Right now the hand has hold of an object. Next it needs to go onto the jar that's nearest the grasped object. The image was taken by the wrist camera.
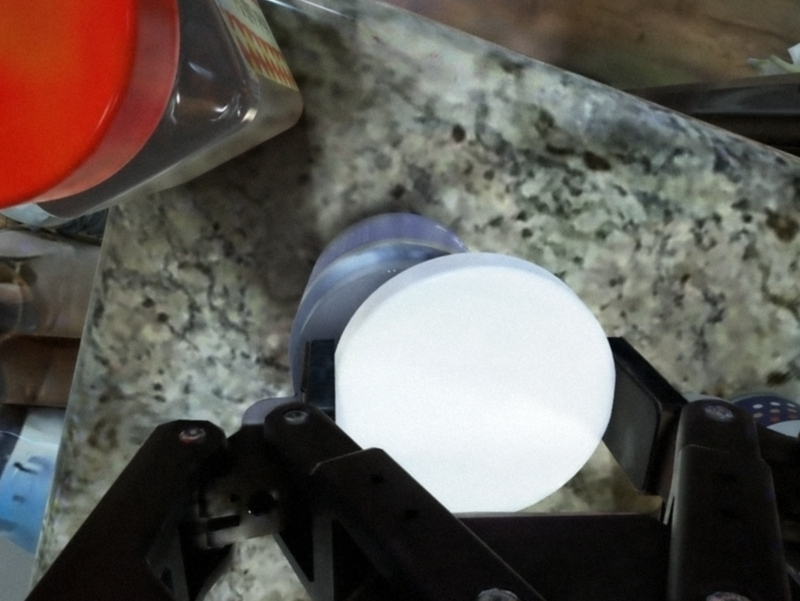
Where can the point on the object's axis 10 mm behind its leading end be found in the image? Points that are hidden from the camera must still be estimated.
(471, 402)

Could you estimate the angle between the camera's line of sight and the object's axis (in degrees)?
27°

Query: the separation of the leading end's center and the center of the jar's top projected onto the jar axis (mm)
10 mm

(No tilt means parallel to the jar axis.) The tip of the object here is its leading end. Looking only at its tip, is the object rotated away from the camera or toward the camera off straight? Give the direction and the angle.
Toward the camera, 3°

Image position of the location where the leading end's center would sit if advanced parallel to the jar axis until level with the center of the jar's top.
(458, 368)

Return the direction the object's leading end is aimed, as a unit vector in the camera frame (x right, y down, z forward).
[0.02, -0.38, 0.93]

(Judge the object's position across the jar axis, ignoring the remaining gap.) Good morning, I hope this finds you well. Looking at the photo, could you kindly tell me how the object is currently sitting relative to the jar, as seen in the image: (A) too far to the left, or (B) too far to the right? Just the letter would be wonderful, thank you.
B

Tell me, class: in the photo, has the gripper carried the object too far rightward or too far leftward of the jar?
It has carried it too far rightward.

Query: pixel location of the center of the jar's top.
(402, 377)

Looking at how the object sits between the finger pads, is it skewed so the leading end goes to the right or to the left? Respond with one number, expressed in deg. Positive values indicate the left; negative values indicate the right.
0

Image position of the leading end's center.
(464, 383)

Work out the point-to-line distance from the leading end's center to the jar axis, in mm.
15 mm
